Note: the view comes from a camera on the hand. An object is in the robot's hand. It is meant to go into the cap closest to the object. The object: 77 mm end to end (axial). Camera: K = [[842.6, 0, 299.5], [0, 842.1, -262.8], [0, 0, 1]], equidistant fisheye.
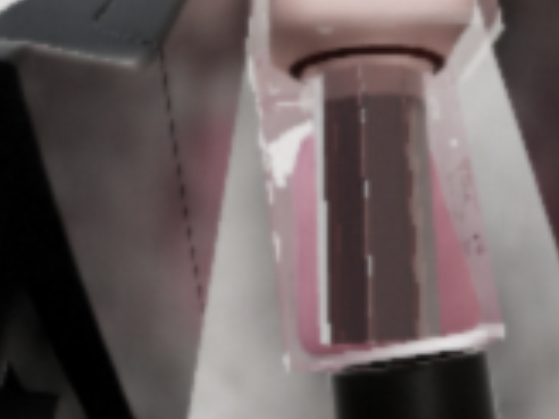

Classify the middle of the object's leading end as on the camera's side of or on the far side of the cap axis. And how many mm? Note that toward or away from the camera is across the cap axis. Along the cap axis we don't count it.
Unclear from this view: somewhere between 21.0 mm to the camera's side and 4.0 mm to the far side. I'd look again from closer, or from another side.

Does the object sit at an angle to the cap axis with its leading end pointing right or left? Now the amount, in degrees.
left, 5 deg

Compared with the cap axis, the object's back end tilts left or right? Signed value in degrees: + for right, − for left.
+5
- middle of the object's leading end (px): (380, 341)
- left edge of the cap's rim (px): (339, 369)
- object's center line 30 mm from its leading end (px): (368, 85)
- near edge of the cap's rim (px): (409, 364)
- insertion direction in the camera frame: [0.11, 0.77, -0.63]
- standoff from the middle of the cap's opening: 2.5 mm
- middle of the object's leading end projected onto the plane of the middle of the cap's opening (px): (383, 363)
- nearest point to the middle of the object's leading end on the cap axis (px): (404, 338)
